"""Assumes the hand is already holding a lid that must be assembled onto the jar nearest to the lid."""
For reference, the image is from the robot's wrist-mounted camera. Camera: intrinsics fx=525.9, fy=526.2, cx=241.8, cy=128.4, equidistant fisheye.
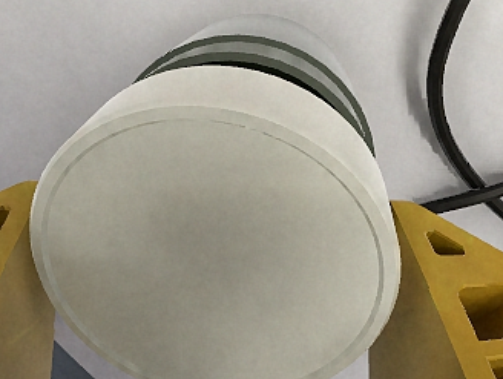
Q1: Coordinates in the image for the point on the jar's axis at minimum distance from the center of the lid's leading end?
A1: (228, 206)
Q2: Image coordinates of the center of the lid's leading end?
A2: (221, 227)
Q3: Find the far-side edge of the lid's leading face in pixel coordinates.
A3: (188, 336)
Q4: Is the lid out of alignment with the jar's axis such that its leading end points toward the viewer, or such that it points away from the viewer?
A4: toward
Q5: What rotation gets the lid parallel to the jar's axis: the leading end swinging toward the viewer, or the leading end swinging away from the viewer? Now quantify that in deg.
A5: away, 5.2°
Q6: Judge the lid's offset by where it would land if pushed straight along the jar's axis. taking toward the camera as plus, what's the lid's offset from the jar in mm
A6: -4.0 mm
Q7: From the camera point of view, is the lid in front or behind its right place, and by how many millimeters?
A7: Behind, 4.0 mm
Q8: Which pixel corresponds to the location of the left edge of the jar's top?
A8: (94, 154)
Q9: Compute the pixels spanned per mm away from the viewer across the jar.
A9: 5.4
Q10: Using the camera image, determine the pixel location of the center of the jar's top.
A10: (231, 196)
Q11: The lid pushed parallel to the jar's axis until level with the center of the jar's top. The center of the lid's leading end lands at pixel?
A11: (224, 216)
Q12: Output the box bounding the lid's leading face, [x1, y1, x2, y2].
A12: [66, 65, 388, 344]
